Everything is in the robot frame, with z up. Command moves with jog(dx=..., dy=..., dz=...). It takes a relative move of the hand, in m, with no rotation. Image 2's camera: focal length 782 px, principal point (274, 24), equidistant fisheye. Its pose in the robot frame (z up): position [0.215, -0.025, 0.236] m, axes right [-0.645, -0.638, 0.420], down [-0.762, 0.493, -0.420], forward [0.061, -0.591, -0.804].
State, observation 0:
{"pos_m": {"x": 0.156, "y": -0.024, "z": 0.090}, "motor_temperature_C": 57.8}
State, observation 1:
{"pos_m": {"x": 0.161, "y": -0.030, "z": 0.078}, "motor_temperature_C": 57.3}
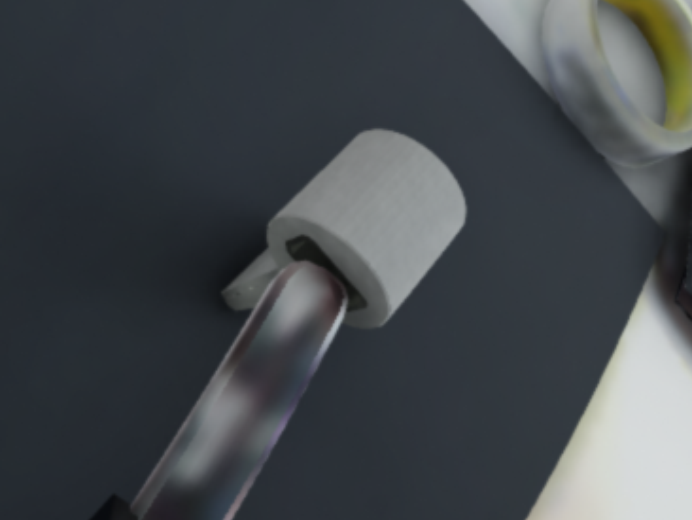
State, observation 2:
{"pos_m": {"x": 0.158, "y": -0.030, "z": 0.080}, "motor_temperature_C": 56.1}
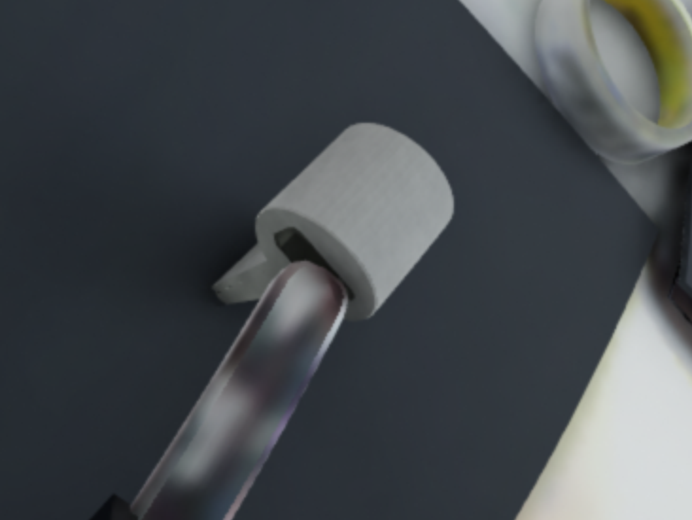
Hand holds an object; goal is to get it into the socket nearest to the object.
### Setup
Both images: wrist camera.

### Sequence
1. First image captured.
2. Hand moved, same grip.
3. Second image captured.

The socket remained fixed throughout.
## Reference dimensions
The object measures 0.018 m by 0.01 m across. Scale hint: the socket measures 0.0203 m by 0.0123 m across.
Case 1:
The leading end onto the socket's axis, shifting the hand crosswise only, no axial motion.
jog(dx=0.002, dy=0.000, dz=-0.003)
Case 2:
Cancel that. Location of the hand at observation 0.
{"x": 0.156, "y": -0.024, "z": 0.090}
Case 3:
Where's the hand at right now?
{"x": 0.158, "y": -0.030, "z": 0.080}
